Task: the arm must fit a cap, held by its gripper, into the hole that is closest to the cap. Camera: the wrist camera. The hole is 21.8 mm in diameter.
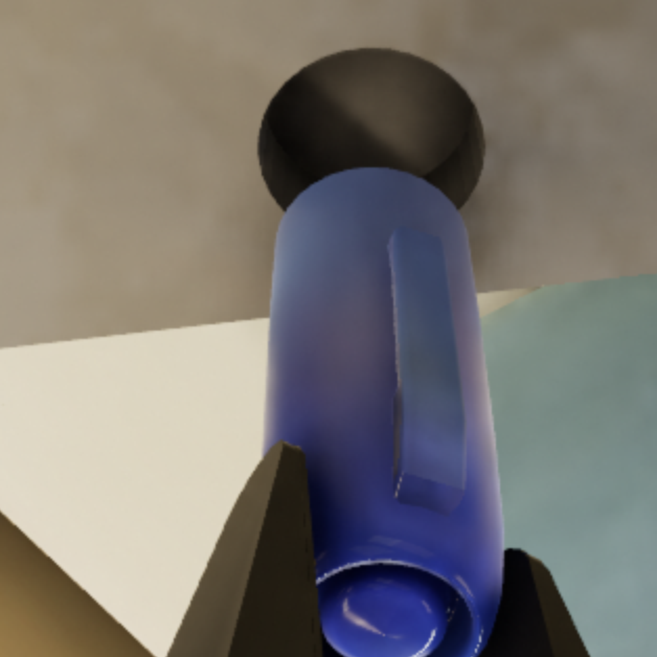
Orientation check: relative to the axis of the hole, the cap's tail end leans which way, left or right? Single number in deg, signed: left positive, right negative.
0.0
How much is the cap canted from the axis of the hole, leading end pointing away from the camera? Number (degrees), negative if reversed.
-0.2
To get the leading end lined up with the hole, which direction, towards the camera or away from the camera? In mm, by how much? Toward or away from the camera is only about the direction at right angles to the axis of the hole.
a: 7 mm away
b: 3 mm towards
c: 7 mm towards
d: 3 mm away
c
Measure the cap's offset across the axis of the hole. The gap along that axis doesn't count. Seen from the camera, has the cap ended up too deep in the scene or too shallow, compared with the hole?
Too deep
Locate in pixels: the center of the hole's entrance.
(370, 150)
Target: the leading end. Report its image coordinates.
(371, 247)
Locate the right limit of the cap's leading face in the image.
(468, 244)
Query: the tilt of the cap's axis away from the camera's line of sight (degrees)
33.6
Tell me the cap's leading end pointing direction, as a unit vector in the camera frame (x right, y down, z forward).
[0.04, -0.41, 0.91]
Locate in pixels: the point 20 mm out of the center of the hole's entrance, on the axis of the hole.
(375, 270)
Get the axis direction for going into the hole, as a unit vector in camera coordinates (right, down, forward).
[0.04, -0.41, 0.91]
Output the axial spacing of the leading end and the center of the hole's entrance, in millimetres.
6
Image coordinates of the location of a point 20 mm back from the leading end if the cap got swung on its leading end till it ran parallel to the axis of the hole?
(376, 385)
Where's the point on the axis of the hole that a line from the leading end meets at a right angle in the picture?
(372, 180)
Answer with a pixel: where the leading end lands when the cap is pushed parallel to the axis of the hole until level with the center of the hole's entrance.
(370, 215)
